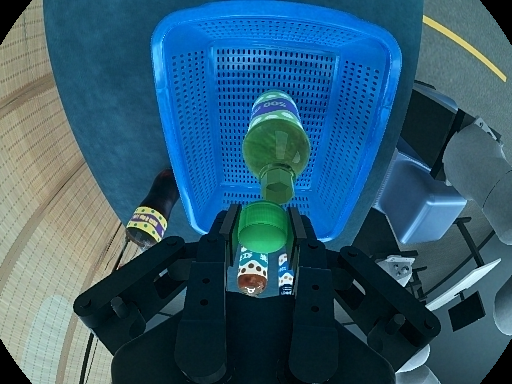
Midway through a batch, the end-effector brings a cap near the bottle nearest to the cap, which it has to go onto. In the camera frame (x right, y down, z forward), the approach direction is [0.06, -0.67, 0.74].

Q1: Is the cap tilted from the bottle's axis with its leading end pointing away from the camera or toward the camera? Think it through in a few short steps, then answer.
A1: If it were straight, the cap would be seen about 49° from end-on
It's seen about 46° from end-on
Its tail end leans 49 - 46 = 3° toward the camera, so its leading end points away from the camera
=> Away
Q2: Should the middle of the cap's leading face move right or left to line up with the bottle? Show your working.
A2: Leading end at (263, 217), bottle at (277, 193)
Gap along the axis ≈ 24.0 mm
Pushed straight on, it lands at (264, 192)
Its miss has a component of 12.8 px left
Scale that way ≈ 1.37 px/mm
Offset = 12.8 / 1.37 = 9.3 mm
=> Right
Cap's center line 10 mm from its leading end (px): (262, 229)
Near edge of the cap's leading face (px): (263, 199)
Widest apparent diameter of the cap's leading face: 47 px
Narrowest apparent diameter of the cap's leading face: 33 px
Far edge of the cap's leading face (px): (263, 233)
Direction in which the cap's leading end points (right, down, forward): [0.07, -0.62, 0.78]
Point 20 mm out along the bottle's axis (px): (278, 214)
